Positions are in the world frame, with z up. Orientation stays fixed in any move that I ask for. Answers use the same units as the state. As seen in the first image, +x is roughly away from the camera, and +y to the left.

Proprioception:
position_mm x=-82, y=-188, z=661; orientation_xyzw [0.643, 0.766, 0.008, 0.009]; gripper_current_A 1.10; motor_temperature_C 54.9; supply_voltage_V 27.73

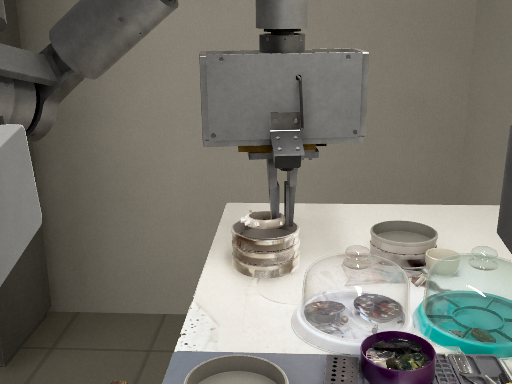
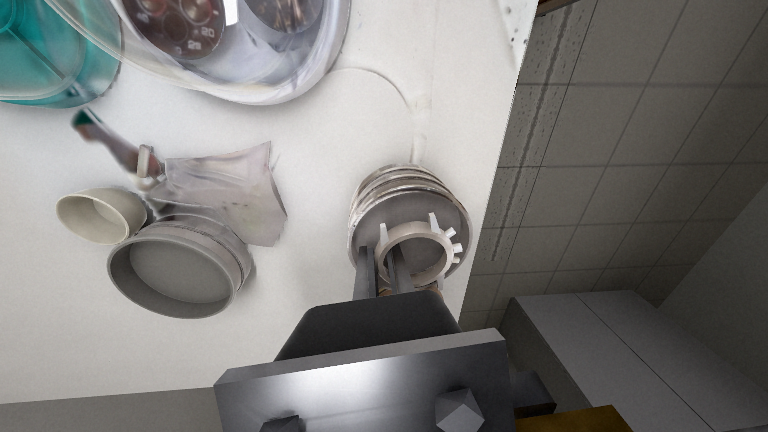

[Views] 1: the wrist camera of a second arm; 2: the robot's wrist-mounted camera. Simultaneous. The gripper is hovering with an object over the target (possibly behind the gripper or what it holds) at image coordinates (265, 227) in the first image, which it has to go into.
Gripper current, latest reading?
1.10 A
